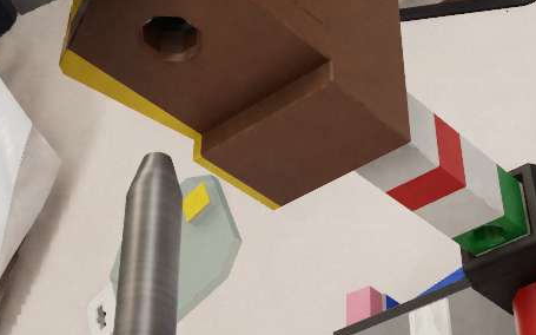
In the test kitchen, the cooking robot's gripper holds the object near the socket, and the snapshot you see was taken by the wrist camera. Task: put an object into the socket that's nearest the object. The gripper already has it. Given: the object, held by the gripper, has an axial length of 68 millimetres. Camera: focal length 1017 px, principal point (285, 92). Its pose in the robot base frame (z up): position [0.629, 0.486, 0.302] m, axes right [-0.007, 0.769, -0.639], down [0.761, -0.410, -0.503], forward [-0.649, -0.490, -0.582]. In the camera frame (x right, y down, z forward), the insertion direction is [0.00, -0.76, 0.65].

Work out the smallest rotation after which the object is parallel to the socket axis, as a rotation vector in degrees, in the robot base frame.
[0, -1, -1]

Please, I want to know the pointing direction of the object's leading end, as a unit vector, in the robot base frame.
[-1.00, -0.02, 0.02]

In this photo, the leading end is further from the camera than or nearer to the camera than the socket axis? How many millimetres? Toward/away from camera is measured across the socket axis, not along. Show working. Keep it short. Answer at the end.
Leading end at (157, 158), socket at (169, 38)
Gap along the axis ≈ 19.1 mm
Pushed straight in, it lands at (169, 48)
Its miss has a component of 9.3 px further from the camera
Scale that way ≈ 4.9 px/mm
Offset = 9.3 / 4.9 = 1.9 mm
Answer: 1.9 mm further

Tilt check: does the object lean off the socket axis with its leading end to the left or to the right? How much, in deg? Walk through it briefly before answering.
Leading end at (157, 158)
20 mm back along its center line: (147, 299)
If it were straight, that would be at (142, 300)
The difference has a component of 4.5 px to the right
At about 8.81 px/mm, that's 4.5 / 8.81 = 0.5 mm
Its tail end leans asin(0.5 / 20) = 1° that way, so its leading end points to the left
Answer: 1° left

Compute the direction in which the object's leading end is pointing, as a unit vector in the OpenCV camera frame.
[-0.02, -0.76, 0.65]

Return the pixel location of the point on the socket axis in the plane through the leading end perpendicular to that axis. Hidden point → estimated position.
(157, 149)

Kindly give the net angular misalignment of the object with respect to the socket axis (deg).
1
